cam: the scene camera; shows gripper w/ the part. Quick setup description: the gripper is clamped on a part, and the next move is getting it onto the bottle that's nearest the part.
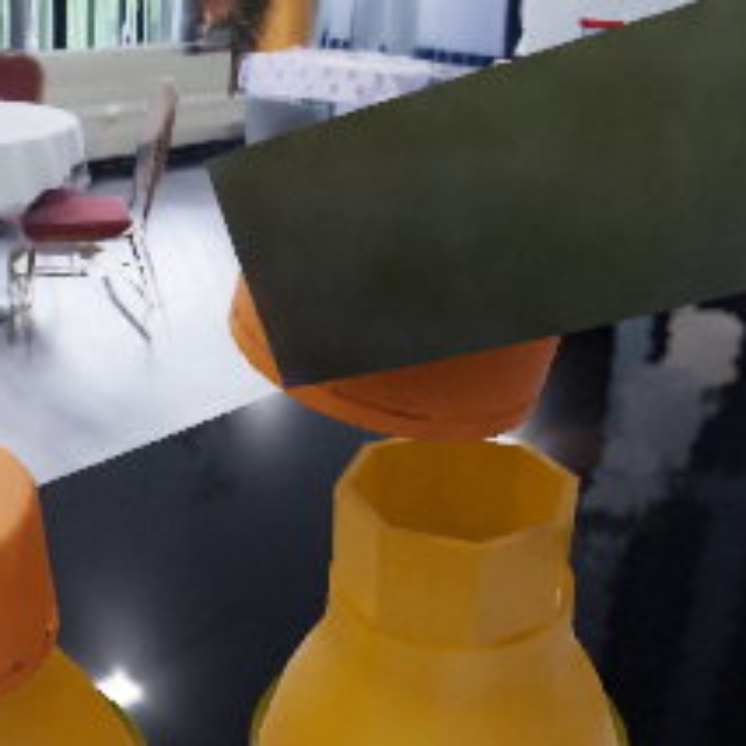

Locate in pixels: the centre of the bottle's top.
(459, 482)
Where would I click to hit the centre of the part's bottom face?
(382, 354)
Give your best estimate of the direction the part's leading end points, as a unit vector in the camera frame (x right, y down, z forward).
[-0.30, 0.93, 0.22]
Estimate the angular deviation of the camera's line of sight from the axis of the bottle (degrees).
60
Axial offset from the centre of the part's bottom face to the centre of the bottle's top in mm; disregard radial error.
16 mm
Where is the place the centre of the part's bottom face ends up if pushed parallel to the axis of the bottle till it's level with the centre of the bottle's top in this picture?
(377, 486)
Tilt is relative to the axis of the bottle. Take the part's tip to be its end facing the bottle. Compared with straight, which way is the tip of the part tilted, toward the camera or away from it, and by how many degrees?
Away from the camera, 3°
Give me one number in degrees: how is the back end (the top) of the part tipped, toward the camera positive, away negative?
+3°
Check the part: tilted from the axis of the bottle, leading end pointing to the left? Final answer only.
Yes
